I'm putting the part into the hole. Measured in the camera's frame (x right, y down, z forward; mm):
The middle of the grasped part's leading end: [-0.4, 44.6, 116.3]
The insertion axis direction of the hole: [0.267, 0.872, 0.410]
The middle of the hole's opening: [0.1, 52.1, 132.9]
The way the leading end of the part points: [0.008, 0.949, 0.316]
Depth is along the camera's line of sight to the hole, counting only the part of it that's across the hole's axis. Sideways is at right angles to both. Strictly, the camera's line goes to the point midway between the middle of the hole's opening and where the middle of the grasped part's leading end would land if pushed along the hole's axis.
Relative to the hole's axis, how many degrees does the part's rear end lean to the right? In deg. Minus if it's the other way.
16.3
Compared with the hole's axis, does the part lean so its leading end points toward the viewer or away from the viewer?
Toward
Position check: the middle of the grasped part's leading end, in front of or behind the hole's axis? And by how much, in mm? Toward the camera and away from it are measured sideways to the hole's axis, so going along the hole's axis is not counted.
In front, 12.3 mm
